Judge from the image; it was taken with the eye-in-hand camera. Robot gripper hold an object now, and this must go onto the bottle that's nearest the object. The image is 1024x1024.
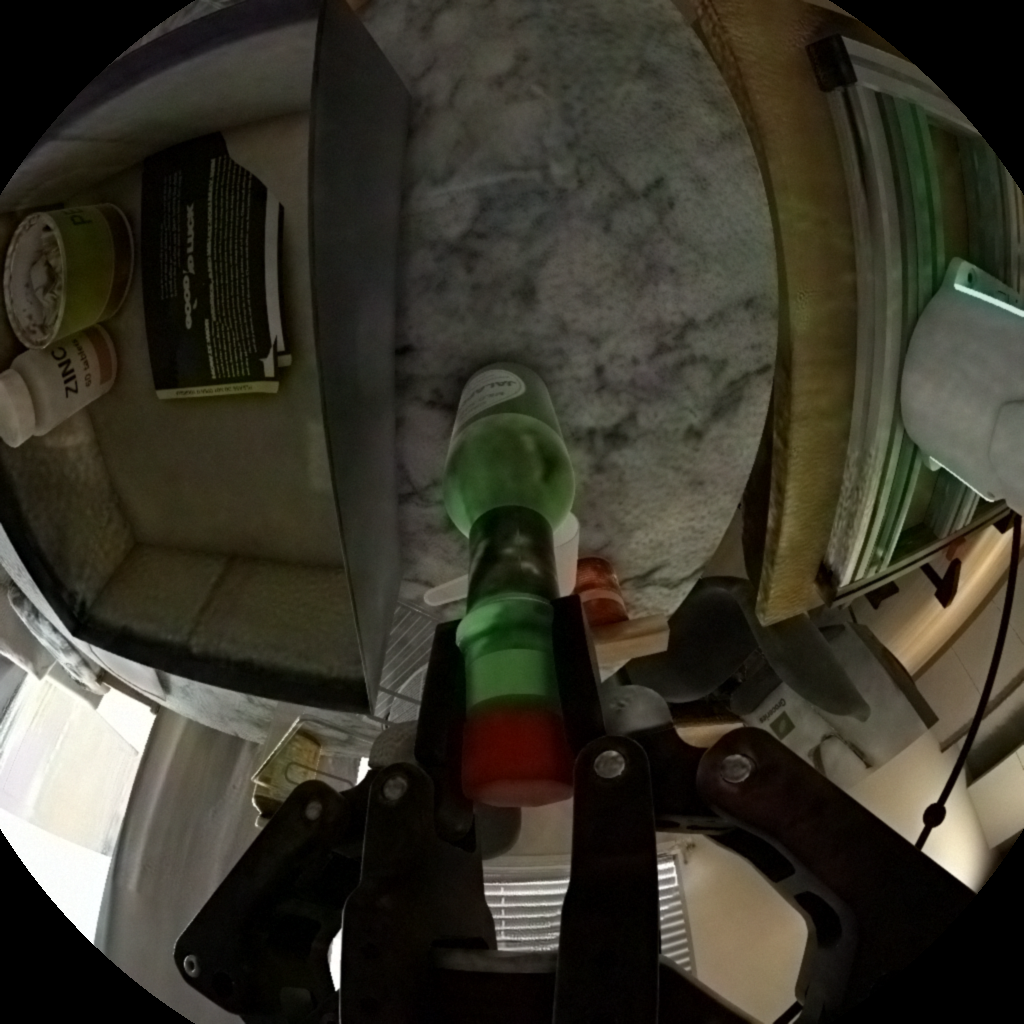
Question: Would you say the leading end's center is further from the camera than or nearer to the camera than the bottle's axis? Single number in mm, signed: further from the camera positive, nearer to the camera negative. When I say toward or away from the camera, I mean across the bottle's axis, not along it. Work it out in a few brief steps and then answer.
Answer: Leading end at (519, 735), bottle at (518, 718)
Gap along the axis ≈ 3.2 mm
Pushed straight on, it lands at (519, 721)
Its miss has a component of 3.5 px further from the camera
Scale that way ≈ 1.96 px/mm
Offset = 3.5 / 1.96 = 1.8 mm
Answer: 1.8
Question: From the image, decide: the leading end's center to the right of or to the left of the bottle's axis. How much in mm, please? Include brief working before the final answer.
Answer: Leading end at (519, 735), bottle at (518, 718)
Gap along the axis ≈ 3.2 mm
Pushed straight on, it lands at (519, 721)
Its miss has a component of 0.9 px to the right
Scale that way ≈ 4.76 px/mm
Offset = 0.9 / 4.76 = 0.2 mm
Answer: 0.2 mm right
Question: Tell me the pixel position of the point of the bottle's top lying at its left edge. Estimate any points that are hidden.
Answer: (465, 719)
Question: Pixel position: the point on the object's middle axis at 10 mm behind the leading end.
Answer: (521, 778)
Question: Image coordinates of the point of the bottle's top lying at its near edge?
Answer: (517, 693)
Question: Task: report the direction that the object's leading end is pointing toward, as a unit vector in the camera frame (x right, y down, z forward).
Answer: [-0.02, -0.57, 0.82]
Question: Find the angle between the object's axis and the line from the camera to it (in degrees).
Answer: 66
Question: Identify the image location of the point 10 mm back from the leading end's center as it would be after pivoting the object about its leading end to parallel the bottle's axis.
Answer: (522, 779)
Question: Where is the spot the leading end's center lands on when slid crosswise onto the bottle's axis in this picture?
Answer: (518, 731)
